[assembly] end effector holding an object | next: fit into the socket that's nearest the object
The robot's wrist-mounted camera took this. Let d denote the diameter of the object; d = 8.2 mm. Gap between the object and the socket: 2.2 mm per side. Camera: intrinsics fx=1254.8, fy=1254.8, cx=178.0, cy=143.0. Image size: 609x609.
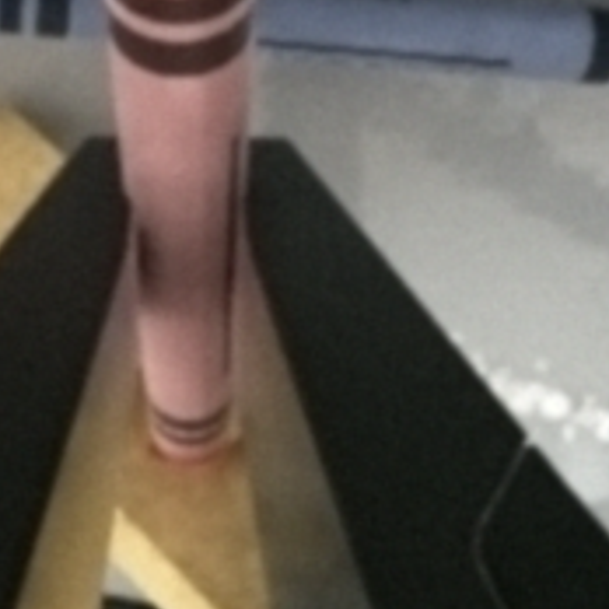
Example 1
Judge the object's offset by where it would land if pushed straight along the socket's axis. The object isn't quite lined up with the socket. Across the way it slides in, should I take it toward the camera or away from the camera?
away
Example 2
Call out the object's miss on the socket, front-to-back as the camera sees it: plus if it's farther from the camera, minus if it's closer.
-3.0 mm
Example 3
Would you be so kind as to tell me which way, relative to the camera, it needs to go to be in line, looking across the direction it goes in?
Away from the camera
